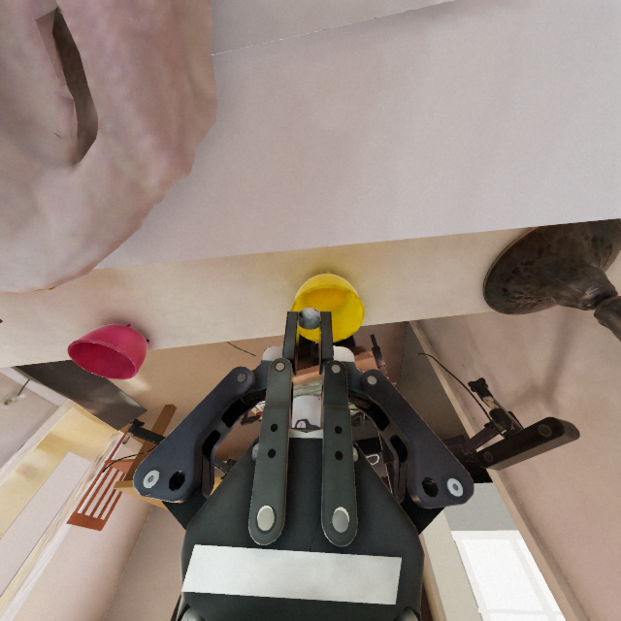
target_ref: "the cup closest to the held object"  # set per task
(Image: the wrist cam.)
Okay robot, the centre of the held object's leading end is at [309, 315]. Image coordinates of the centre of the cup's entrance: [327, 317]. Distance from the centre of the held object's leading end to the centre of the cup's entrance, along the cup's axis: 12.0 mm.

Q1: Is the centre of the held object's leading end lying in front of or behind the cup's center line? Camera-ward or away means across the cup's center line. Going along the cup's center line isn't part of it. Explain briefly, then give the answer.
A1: Leading end at [309, 315], cup at [327, 317]
Gap along the axis ≈ 12.0 mm
Pushed straight in, it lands at [310, 305]
Its miss has a component of 12.1 px toward the viewer
Scale that way ≈ 1.01 px/mm
Offset = 12.1 / 1.01 = 12.0 mm
So: In front

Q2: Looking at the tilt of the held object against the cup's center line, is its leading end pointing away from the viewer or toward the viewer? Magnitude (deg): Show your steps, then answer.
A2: Leading end at [309, 315]
10 mm back along its center line: [309, 325]
If it were straight, that would be at [309, 325]
The difference has a component of 0.7 px away from the viewer
At about 1.09 px/mm, that's 0.7 / 1.09 = 0.6 mm
Its tail end leans asin(0.6 / 10) = 3° that way, so its leading end points toward the viewer
So: 3 degrees toward

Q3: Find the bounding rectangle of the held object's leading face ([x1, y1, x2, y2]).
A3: [297, 306, 322, 324]

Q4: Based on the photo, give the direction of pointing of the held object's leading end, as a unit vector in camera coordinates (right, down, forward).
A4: [0.02, -0.67, 0.74]

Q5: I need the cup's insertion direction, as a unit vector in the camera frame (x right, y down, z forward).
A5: [0.01, -0.62, 0.78]
